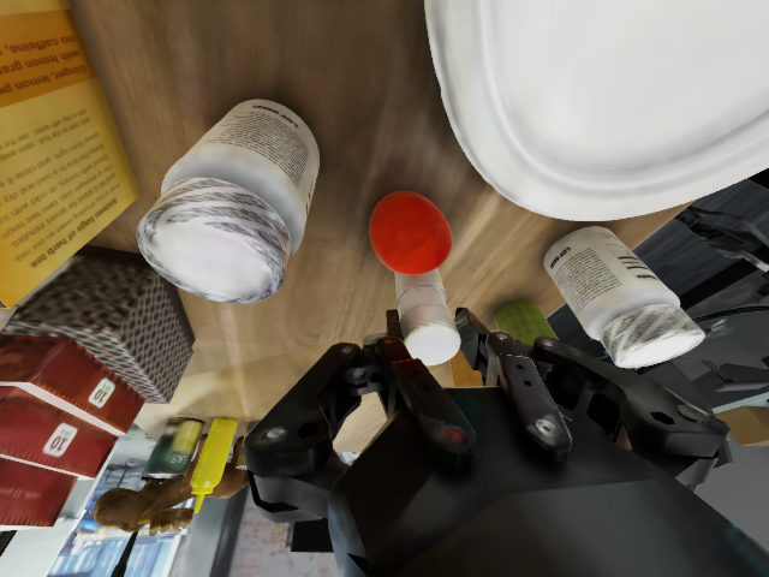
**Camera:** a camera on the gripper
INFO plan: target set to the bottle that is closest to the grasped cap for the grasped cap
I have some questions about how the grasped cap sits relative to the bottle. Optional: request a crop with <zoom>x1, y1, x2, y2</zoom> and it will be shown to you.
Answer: <zoom>340, 260, 470, 390</zoom>
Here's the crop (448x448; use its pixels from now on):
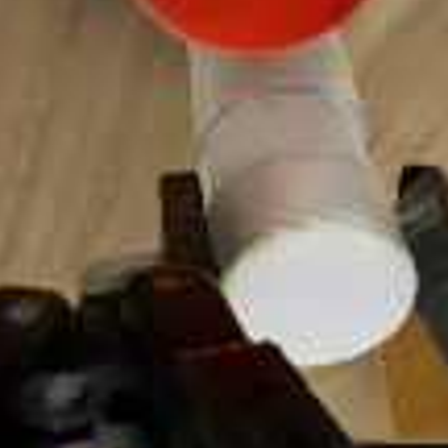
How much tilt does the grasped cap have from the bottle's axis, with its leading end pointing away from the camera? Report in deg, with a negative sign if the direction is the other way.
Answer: 13
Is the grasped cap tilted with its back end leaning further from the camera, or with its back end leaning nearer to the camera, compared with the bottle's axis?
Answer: Nearer
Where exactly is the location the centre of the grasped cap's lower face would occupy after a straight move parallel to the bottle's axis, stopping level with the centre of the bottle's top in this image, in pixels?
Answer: (291, 192)
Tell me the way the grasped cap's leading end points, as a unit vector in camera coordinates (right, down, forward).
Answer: [-0.05, -0.57, 0.82]
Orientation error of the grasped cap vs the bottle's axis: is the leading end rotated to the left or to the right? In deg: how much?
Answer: Left, 3 deg
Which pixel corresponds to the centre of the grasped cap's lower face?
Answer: (296, 219)
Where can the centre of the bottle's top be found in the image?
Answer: (292, 198)
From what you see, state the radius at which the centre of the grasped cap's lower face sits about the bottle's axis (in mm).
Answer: 2 mm
